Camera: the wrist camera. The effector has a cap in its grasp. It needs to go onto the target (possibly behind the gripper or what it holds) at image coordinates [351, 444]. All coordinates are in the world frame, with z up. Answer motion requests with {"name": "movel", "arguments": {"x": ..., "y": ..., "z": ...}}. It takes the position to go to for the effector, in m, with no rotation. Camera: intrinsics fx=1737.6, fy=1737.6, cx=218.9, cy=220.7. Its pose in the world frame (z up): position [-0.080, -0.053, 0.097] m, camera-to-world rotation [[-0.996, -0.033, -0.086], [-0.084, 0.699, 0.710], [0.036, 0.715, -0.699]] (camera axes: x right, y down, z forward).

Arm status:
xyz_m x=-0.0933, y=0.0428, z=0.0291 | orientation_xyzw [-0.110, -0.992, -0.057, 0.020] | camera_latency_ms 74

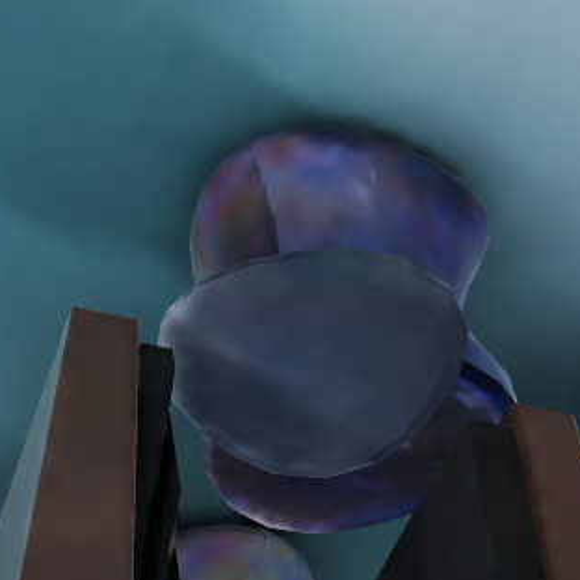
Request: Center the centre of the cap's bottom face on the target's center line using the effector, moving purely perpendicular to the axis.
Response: {"name": "movel", "arguments": {"x": -0.0978, "y": 0.0548, "z": 0.0291}}
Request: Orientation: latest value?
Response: [-0.110, -0.992, -0.057, 0.020]
